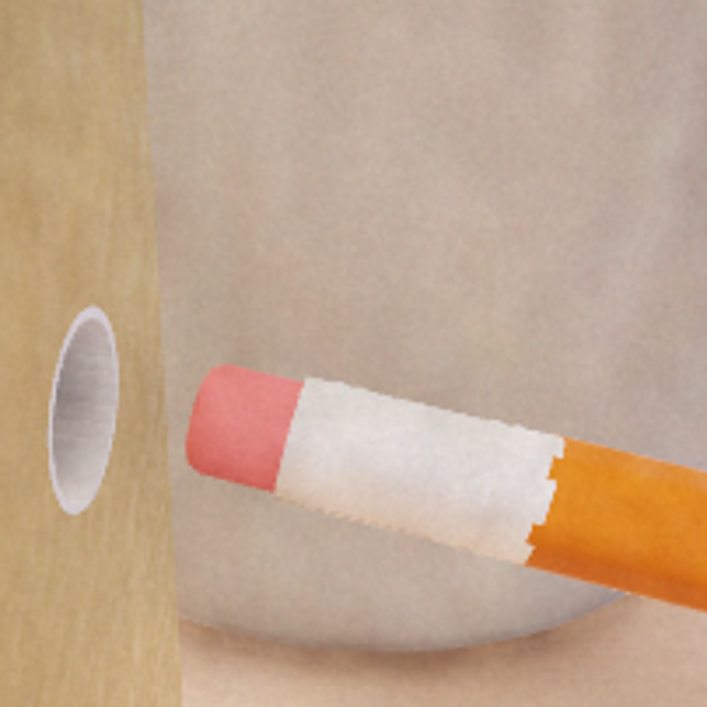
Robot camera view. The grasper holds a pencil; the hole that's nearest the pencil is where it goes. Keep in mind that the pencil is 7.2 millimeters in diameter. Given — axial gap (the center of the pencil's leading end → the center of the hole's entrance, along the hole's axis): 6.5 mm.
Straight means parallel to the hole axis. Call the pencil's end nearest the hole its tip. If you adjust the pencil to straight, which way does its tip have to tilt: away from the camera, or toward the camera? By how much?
Away from the camera, 8 degrees
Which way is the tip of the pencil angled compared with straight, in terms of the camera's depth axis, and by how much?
Toward the camera, 8°
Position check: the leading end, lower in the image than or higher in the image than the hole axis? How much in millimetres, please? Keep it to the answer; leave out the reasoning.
Higher, 0.5 mm
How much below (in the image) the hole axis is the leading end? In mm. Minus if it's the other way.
-0.5
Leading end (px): (195, 415)
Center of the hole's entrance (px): (85, 412)
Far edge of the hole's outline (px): (113, 415)
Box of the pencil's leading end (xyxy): [180, 359, 210, 469]
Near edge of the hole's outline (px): (53, 409)
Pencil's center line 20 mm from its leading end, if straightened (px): (566, 455)
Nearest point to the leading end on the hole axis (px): (194, 424)
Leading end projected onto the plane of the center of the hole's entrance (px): (87, 403)
